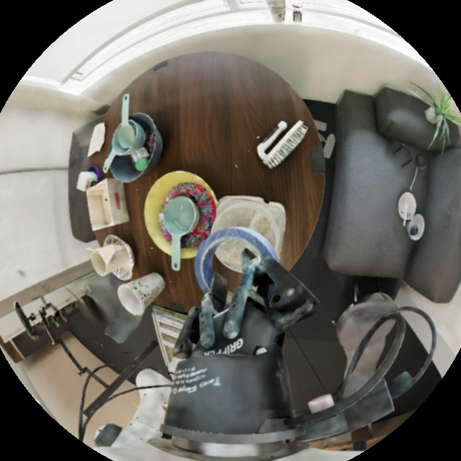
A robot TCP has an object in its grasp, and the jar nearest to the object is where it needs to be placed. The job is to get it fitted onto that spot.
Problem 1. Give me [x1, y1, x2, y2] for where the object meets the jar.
[170, 190, 350, 370]
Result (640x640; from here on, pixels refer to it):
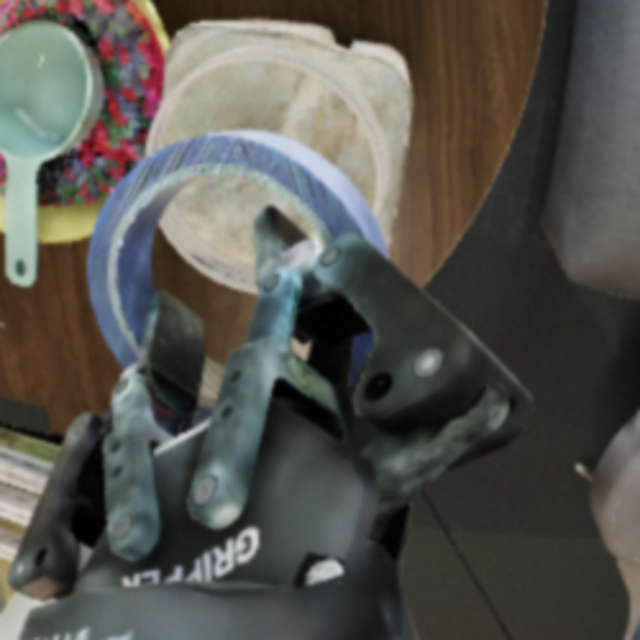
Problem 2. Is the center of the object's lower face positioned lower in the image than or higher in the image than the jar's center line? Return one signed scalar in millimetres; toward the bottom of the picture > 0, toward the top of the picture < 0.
29.7
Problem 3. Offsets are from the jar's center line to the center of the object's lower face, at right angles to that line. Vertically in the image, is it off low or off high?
Low
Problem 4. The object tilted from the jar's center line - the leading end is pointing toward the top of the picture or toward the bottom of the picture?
down
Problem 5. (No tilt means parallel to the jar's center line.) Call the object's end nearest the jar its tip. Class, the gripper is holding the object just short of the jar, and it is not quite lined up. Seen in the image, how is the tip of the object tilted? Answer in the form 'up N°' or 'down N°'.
down 6°
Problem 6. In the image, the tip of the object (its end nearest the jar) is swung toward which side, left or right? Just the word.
right
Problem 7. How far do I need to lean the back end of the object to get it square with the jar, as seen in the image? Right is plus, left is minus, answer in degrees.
6°
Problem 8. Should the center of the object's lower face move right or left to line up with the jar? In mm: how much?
0.5 mm right
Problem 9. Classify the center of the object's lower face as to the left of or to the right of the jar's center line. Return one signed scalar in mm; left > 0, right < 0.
0.5
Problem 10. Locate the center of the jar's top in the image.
(258, 180)
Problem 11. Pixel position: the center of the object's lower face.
(247, 272)
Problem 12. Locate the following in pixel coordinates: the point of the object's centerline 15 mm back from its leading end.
(232, 284)
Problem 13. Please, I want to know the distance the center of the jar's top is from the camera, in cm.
22.1 cm
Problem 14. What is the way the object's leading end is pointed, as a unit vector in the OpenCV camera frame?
[0.37, -0.08, 0.92]
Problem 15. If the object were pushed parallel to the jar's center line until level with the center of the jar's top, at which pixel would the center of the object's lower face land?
(255, 258)
